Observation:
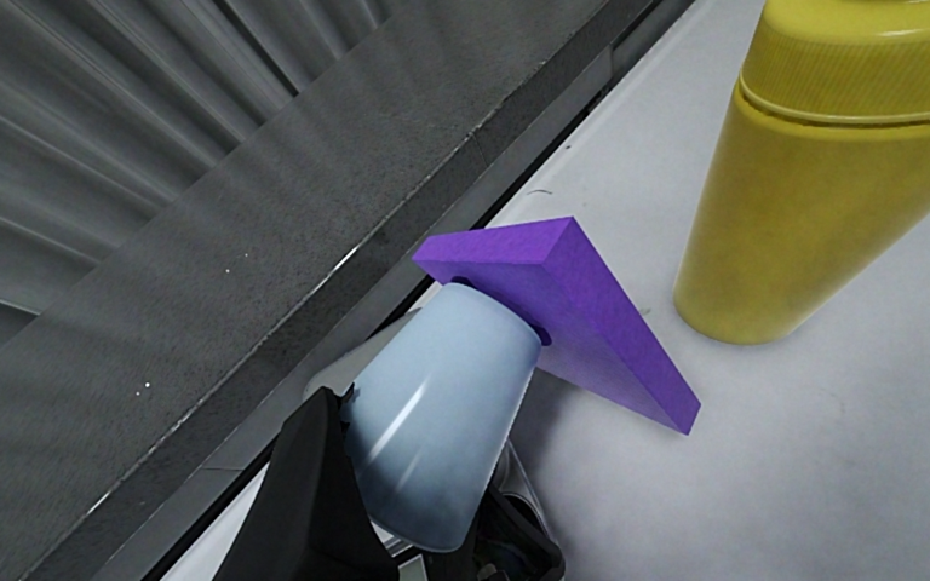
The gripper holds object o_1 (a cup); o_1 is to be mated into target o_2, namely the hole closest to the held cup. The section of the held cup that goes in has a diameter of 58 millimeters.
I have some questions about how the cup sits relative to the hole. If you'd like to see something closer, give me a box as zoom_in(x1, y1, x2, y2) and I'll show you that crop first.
zoom_in(310, 190, 610, 490)
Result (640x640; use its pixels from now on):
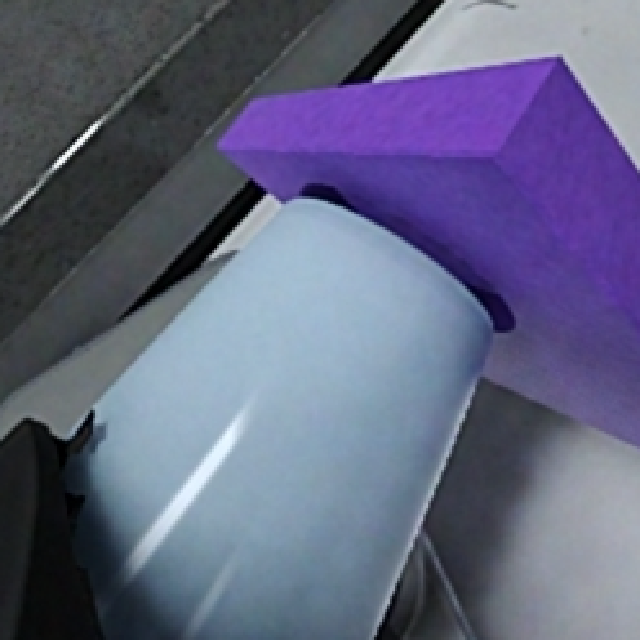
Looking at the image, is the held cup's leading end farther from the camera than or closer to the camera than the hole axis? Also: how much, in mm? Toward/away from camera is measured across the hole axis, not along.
Unclear from this view: probably between 9 mm closer and 2 mm farther. A closer look or another angle would help.
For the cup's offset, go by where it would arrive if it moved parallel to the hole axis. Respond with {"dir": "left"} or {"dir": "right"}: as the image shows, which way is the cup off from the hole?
{"dir": "left"}
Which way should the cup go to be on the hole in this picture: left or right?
right
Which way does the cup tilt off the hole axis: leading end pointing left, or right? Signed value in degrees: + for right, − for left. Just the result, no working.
0
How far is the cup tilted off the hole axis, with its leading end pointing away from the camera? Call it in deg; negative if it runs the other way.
1
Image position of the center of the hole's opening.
(401, 261)
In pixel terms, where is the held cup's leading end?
(388, 267)
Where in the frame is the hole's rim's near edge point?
(422, 231)
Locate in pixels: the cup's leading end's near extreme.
(407, 239)
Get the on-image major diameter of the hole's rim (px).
254
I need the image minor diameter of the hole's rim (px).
61
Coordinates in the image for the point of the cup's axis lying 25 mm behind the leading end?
(327, 360)
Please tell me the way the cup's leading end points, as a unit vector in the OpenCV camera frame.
[0.56, -0.79, 0.25]
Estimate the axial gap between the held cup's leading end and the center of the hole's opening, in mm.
5
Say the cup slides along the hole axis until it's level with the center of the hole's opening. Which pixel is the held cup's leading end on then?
(399, 251)
